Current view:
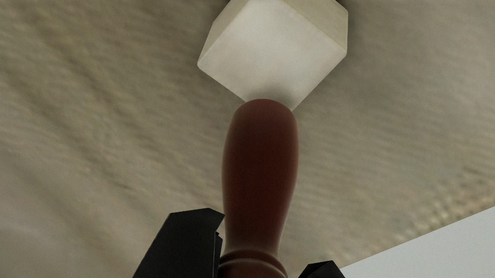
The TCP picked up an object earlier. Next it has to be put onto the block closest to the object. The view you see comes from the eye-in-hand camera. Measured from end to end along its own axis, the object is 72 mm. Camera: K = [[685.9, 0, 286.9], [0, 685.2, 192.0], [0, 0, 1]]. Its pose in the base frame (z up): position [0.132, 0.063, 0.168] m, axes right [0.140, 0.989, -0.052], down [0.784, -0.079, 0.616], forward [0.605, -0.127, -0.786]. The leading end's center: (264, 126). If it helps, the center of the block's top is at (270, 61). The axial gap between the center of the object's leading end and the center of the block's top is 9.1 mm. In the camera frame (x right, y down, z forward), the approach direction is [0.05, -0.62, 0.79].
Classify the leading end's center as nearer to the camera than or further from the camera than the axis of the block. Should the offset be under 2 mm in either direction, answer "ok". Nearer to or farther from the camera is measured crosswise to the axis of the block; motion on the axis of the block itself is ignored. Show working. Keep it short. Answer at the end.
Leading end at (264, 126), block at (270, 61)
Gap along the axis ≈ 9.1 mm
Pushed straight on, it lands at (266, 108)
Its miss has a component of 47.4 px further from the camera
Scale that way ≈ 3.28 px/mm
Offset = 47.4 / 3.28 = 14.5 mm
So: Further

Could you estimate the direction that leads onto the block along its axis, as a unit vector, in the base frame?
[0.00, 0.00, -1.00]

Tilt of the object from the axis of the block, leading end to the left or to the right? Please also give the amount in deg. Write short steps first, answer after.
Leading end at (264, 126)
50 mm back along its center line: (251, 255)
If it were straight, that would be at (245, 256)
The difference has a component of 5.9 px to the right
At about 4.84 px/mm, that's 5.9 / 4.84 = 1.2 mm
Its rear end leans asin(1.2 / 50) = 1° that way, so its leading end points to the left
So: 1° left

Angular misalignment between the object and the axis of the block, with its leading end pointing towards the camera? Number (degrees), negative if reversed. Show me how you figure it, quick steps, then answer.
Leading end at (264, 126)
50 mm back along its center line: (251, 255)
If it were straight, that would be at (245, 256)
The difference has a component of 1.9 px nearer to the camera
At about 3.5 px/mm, that's 1.9 / 3.5 = 0.5 mm
Its rear end leans asin(0.5 / 50) = 1° that way, so its leading end points further from the camera
So: -1

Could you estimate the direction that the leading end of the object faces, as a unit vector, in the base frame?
[0.00, -0.03, -1.00]

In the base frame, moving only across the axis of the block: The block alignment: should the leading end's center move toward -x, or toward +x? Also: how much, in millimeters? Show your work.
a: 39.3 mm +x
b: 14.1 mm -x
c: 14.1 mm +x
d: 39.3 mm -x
Move to the right ≈ -0.8 mm, along [0.28, 0.96, 0.00]
Move further from the camera ≈ -14.5 mm, along [0.96, -0.28, 0.00]
x: -0.8 × 0.28 + -14.5 × 0.96 = -14.1 mm
So: b

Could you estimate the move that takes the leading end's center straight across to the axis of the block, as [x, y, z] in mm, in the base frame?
[-14.1, 3.3, 0.0]

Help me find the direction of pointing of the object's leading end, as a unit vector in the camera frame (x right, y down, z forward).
[0.03, -0.61, 0.79]
